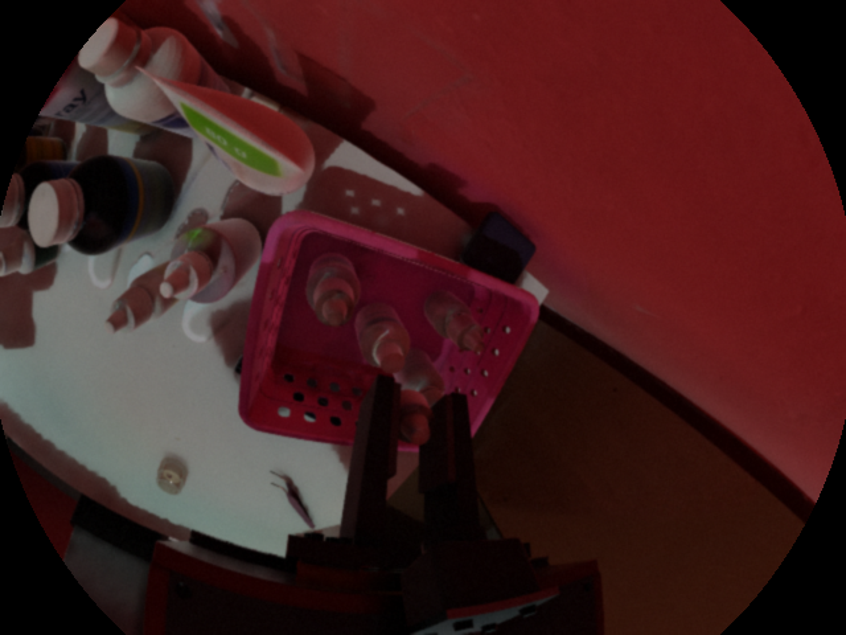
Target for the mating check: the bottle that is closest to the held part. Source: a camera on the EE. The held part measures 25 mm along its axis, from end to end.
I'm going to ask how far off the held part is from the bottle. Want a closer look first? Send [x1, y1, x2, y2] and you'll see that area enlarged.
[290, 320, 480, 510]
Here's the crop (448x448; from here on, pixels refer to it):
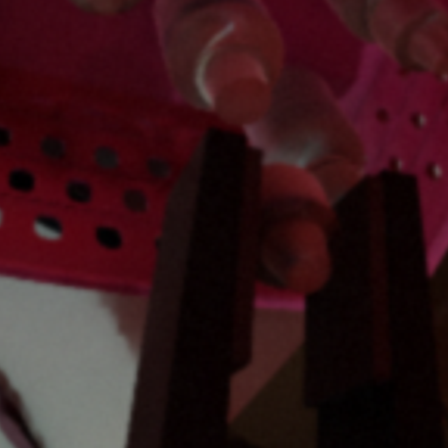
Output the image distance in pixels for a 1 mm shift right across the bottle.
4.4
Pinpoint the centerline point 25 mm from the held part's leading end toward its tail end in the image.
(307, 274)
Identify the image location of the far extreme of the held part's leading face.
(291, 251)
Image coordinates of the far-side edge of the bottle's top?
(252, 124)
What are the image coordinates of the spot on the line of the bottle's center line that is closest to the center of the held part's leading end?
(283, 196)
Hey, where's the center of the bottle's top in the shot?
(243, 101)
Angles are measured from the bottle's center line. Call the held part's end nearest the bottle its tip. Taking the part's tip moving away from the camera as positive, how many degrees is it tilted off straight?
16°
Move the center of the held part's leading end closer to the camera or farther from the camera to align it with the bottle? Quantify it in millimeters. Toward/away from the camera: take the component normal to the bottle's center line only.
closer, 2 mm
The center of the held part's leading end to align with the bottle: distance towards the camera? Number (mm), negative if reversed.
2
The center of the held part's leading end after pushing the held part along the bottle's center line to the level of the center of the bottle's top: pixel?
(235, 114)
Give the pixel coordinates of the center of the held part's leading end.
(273, 210)
